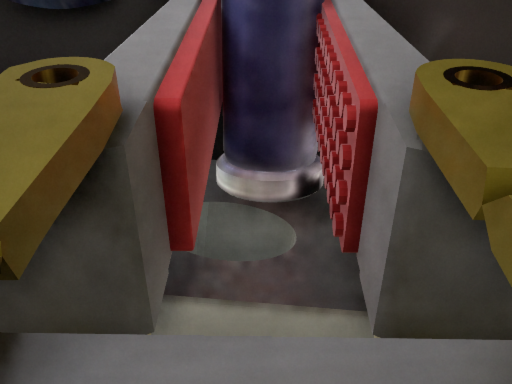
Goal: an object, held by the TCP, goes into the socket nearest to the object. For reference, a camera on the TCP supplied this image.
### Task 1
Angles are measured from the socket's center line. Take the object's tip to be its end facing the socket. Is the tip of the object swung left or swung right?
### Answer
It's swung right.
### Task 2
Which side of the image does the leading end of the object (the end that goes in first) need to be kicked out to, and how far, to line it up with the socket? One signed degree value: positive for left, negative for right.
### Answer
7°
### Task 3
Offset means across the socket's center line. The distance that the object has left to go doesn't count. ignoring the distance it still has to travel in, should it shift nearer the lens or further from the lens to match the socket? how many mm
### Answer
nearer the lens, 12.6 mm
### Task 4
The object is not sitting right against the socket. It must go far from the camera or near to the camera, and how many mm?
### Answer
Near to the camera, by 12.6 mm.
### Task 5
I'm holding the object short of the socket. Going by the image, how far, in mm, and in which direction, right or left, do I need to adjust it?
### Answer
7.4 mm, left
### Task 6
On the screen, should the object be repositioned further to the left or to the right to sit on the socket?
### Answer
It should be repositioned further to the left.
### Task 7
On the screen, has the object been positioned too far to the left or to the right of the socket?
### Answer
It has been positioned too far to the right.
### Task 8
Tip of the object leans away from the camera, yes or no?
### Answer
Yes
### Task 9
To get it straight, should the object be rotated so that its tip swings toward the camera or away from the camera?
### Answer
Toward the camera
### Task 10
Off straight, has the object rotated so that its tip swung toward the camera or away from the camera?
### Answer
Away from the camera
